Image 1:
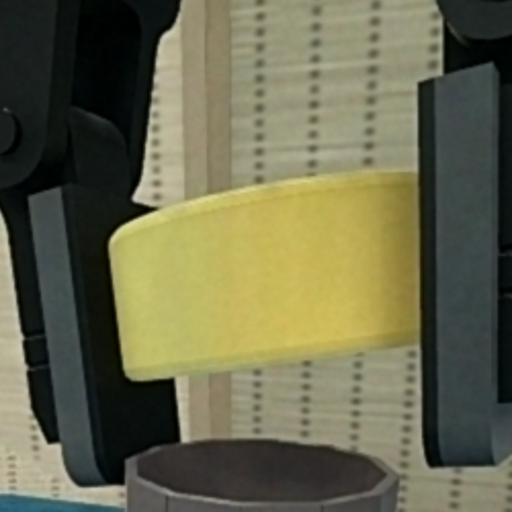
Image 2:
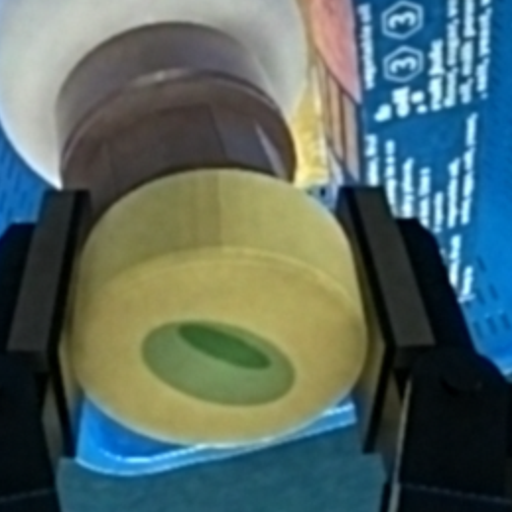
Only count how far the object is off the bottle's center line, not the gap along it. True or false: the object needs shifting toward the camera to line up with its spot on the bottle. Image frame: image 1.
True
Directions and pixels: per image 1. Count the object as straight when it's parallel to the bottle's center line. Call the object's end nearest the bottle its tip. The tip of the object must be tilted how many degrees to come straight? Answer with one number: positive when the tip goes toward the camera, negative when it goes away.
-7°
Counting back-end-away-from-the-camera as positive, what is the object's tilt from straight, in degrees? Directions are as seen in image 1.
7 degrees
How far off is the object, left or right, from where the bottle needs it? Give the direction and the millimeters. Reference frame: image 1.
2.2 mm right
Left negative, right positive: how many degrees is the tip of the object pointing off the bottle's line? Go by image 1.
8°
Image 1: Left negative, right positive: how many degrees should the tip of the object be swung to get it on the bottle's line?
-8°
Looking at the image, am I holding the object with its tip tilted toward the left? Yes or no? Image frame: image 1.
No
